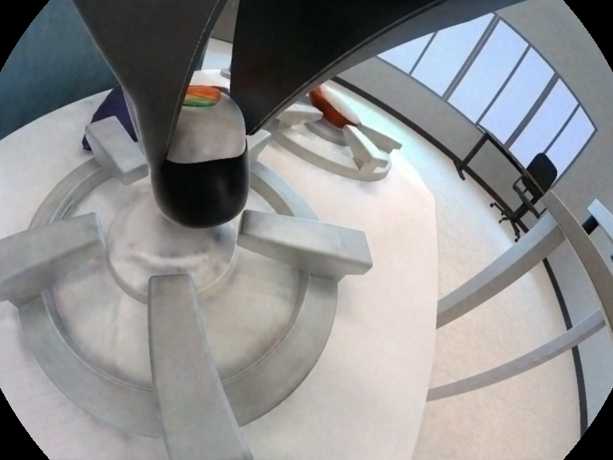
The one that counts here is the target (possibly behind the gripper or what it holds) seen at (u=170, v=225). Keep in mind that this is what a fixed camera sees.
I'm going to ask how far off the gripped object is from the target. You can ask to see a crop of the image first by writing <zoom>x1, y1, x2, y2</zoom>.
<zoom>50, 50, 350, 350</zoom>
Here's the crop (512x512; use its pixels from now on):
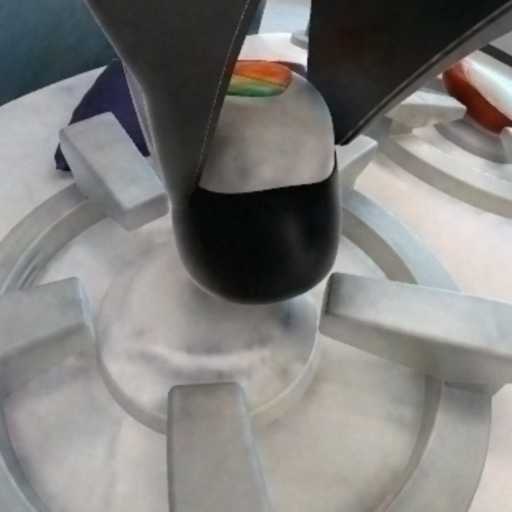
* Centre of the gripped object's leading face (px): (254, 238)
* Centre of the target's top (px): (204, 298)
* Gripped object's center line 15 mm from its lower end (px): (257, 166)
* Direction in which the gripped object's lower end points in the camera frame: [-0.30, 0.67, 0.68]
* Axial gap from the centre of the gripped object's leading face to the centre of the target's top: 13.2 mm
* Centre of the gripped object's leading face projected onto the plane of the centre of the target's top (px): (250, 286)
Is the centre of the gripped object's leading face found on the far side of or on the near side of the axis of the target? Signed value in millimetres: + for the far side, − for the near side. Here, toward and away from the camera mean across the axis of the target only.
3.1
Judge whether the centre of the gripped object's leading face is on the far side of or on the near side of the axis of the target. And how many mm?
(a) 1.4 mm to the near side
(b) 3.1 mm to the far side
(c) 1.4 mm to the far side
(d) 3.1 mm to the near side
b
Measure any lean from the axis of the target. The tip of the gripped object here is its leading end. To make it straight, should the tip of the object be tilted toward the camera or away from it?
The tip should be tilted 4° away from the camera.
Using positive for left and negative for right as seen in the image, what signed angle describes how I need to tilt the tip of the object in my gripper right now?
4°
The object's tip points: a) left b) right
b
